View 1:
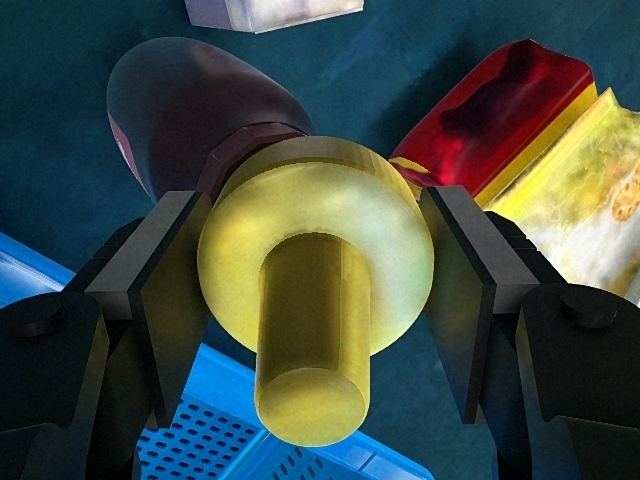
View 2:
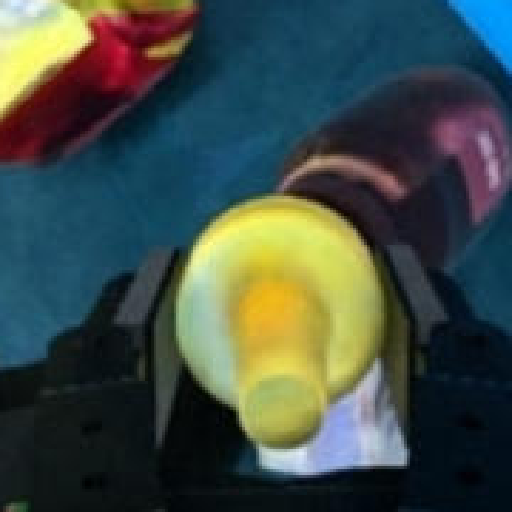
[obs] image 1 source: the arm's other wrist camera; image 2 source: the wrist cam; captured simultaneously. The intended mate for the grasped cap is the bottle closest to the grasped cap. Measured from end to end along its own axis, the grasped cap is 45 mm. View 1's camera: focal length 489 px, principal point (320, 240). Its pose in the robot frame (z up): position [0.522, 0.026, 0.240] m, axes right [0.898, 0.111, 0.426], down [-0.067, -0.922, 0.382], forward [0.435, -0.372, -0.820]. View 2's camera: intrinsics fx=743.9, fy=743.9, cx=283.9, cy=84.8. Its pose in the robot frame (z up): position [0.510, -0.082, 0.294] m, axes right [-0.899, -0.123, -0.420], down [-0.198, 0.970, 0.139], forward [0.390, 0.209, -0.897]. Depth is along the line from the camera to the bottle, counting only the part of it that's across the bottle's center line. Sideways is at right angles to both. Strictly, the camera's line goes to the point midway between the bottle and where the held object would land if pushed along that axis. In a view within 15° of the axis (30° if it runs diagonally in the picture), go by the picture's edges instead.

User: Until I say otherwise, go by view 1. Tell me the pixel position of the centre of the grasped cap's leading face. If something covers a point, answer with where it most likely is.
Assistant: (316, 237)

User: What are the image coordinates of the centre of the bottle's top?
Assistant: (282, 208)

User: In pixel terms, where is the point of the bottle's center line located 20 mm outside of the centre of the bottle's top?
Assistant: (320, 243)

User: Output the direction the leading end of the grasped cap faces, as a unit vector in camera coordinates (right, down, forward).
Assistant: [0.01, -0.44, 0.90]

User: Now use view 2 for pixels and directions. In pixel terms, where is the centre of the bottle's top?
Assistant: (314, 260)

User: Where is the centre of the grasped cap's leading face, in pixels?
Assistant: (280, 289)

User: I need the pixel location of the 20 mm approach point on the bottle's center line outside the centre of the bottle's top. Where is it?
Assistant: (276, 294)

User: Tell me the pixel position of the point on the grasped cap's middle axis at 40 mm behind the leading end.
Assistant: (282, 397)

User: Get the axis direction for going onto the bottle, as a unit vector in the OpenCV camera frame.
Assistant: [0.42, -0.14, 0.90]

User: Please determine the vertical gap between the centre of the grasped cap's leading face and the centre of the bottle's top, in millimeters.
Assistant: 17.6 mm

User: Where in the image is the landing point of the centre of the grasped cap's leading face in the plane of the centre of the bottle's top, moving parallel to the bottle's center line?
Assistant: (313, 260)

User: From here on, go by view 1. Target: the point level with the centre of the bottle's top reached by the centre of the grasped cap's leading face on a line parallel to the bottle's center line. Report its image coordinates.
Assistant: (283, 208)

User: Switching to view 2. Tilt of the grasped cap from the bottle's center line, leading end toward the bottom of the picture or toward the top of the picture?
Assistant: up

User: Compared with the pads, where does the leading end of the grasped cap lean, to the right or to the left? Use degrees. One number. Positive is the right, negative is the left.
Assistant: 0

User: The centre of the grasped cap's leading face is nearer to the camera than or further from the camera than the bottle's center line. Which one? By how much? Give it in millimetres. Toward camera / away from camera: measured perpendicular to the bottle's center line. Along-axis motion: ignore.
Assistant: further, 0.3 mm

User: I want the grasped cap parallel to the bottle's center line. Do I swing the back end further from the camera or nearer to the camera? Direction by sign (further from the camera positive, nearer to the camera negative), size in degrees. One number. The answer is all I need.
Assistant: 19

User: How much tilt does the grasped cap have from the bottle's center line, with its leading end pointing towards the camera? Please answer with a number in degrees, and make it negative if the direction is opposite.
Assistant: -19

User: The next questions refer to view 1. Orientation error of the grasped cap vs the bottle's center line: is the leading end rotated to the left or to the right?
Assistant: right
